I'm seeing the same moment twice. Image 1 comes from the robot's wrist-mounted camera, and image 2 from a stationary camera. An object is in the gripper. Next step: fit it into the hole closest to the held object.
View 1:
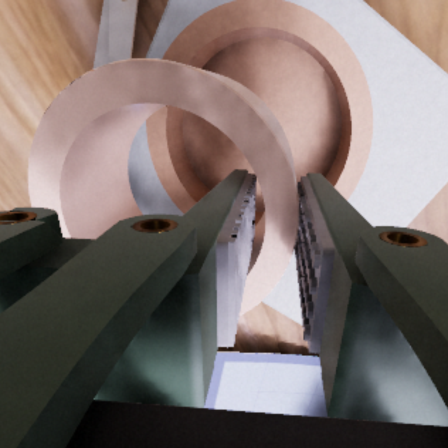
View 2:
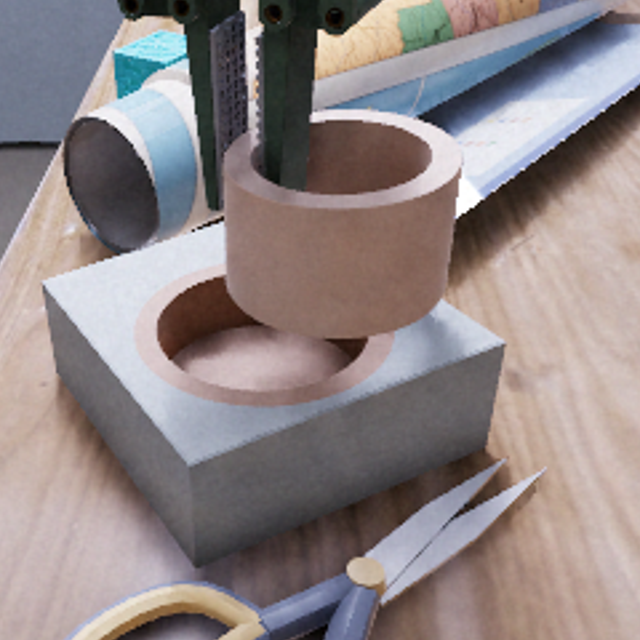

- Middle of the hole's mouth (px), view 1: (257, 140)
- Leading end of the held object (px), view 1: (199, 181)
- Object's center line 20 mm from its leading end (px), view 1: (187, 193)
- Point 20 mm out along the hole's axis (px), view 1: (253, 146)
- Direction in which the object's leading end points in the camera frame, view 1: [0.08, -0.48, 0.88]
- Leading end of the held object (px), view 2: (332, 277)
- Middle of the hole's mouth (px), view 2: (260, 325)
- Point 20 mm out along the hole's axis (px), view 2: (260, 282)
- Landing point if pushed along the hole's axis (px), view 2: (330, 320)
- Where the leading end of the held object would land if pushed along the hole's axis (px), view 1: (208, 172)
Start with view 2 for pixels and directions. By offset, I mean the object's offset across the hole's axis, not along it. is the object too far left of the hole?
no
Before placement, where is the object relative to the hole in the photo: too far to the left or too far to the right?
It's too far to the right.
